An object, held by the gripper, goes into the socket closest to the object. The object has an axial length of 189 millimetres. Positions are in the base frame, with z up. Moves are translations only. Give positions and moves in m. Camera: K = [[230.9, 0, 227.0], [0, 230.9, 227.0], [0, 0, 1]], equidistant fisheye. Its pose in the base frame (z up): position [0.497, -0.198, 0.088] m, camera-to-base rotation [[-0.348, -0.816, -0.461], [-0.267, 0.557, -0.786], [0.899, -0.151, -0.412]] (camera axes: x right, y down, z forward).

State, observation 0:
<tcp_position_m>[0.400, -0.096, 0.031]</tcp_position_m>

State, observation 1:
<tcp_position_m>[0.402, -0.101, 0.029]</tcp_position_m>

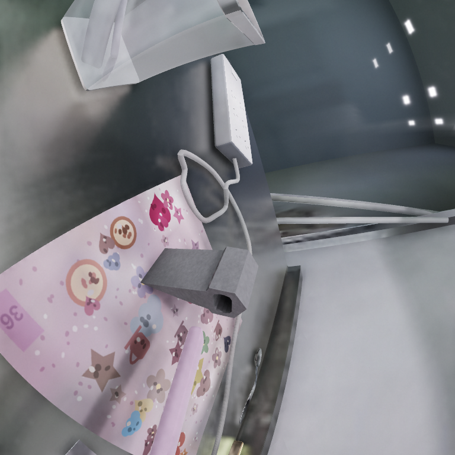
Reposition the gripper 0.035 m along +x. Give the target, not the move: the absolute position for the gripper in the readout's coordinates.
[0.437, -0.101, 0.029]
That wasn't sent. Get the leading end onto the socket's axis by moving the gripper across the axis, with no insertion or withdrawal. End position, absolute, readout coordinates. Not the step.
[0.398, -0.101, 0.035]
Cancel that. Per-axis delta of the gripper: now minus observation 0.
[0.002, -0.005, -0.002]
